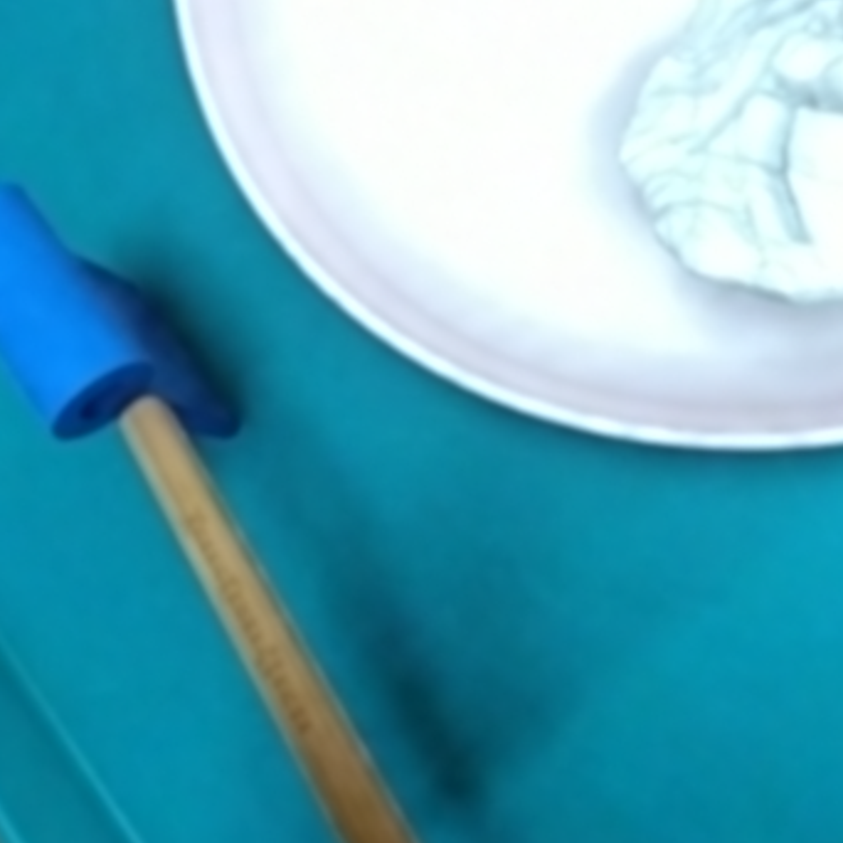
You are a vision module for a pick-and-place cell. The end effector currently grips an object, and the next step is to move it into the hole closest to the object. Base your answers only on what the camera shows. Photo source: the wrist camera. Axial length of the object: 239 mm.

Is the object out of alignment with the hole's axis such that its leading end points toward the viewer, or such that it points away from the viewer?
Away

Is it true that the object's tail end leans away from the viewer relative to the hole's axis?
No

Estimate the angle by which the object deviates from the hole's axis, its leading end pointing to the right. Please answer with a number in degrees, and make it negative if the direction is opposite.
5.6

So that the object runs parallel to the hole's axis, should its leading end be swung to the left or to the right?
Left

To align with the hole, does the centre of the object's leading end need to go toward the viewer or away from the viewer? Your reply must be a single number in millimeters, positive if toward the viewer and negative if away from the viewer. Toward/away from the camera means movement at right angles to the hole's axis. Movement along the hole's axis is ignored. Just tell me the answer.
3.5
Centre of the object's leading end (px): (142, 411)
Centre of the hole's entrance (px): (104, 401)
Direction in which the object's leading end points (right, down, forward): [-0.43, -0.62, 0.65]
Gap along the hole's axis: 3.4 mm
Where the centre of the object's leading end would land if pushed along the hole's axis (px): (129, 394)
